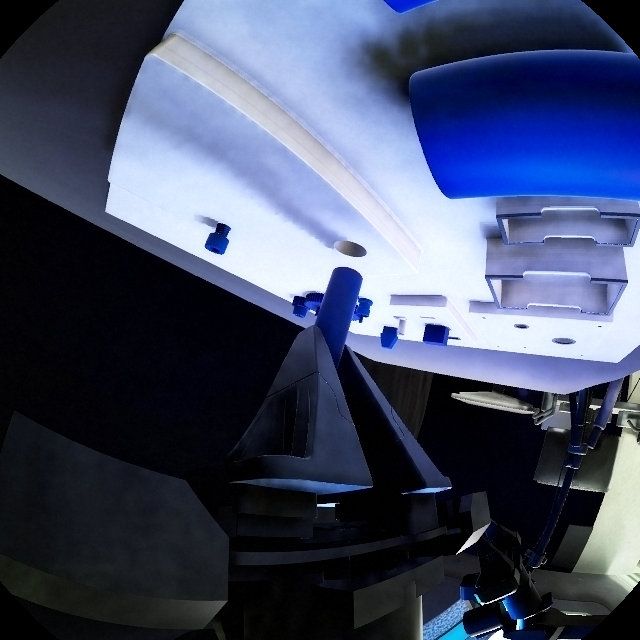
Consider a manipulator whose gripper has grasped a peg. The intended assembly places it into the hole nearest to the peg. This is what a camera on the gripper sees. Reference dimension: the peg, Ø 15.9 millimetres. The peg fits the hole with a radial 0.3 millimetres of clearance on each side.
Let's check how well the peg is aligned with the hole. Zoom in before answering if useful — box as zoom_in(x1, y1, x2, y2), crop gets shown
zoom_in(270, 200, 430, 360)
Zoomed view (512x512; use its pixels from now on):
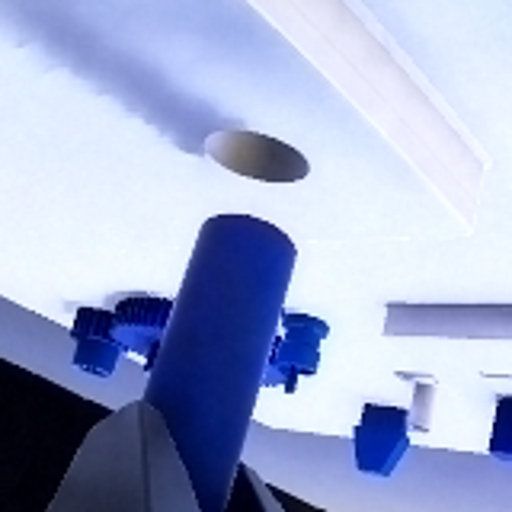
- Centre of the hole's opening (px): (256, 158)
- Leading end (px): (248, 241)
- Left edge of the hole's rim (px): (204, 144)
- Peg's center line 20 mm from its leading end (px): (214, 353)
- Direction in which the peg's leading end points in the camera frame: [0.29, -0.89, 0.36]
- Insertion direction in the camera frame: [0.27, -0.95, 0.18]
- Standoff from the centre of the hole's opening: 12.6 mm
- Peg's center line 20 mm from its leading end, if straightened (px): (216, 362)
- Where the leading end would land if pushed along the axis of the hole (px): (267, 170)
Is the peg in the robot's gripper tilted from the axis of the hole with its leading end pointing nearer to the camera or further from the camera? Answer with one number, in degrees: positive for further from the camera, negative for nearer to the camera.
+11
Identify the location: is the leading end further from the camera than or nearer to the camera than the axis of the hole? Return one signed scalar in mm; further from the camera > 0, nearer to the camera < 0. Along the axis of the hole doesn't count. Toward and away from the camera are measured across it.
+3.5
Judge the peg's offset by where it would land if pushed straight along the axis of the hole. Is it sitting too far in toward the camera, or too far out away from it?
Too far out away from it
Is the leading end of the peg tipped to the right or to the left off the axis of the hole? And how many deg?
2° right
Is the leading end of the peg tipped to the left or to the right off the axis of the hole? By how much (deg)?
2° right
